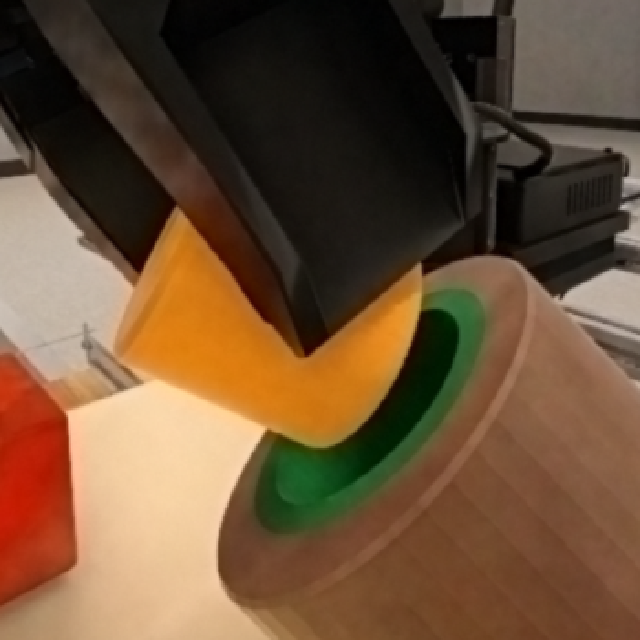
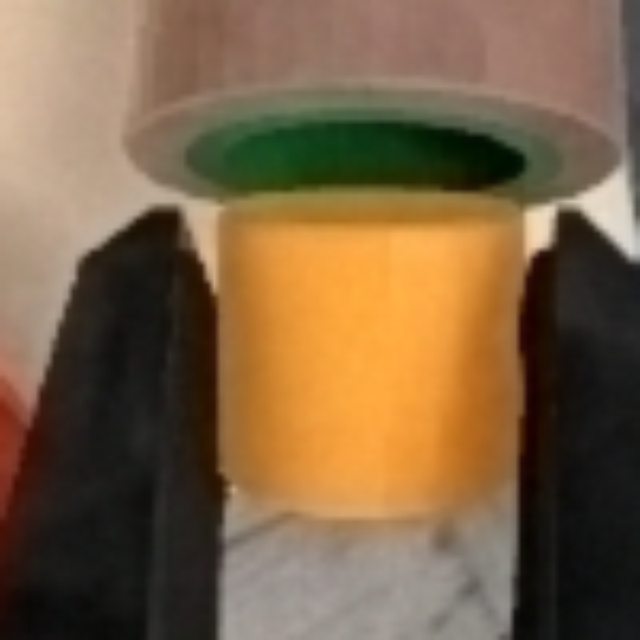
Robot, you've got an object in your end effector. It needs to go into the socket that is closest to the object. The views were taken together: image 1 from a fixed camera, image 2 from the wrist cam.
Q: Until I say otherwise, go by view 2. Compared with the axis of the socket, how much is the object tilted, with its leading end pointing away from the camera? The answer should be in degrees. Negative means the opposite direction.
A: -21

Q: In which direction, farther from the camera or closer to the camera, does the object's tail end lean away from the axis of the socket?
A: Farther

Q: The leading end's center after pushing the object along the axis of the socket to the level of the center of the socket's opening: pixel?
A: (371, 151)

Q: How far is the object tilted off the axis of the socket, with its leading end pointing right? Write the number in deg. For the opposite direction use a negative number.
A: -1

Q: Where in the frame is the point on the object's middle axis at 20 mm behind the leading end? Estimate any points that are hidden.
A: (370, 422)

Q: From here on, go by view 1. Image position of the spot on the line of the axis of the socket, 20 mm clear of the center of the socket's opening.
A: (240, 271)

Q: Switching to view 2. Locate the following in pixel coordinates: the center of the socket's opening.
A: (374, 165)

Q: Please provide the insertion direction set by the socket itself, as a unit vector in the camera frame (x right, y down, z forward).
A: [0.02, -0.97, 0.22]

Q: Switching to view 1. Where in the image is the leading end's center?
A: (358, 336)

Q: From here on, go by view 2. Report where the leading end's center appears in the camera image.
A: (370, 203)

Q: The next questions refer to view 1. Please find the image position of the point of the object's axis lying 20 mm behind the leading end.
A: (205, 263)

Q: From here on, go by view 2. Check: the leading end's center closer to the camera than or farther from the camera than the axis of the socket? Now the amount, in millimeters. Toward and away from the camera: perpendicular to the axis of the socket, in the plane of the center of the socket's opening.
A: Closer, 5 mm

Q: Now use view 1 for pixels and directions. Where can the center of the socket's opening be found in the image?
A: (363, 399)

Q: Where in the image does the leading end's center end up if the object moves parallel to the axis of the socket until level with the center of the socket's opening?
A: (386, 366)

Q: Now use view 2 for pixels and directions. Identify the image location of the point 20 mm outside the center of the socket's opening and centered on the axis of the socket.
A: (370, 381)

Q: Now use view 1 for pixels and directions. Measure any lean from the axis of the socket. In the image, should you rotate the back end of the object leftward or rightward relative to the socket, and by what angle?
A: Rightward, 20°

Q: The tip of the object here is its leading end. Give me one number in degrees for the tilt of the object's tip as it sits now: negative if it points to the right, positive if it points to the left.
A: -20°

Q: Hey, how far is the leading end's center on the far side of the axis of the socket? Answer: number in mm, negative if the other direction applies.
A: +2

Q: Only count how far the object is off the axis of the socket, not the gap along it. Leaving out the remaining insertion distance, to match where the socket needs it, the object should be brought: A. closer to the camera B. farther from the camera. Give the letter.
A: A
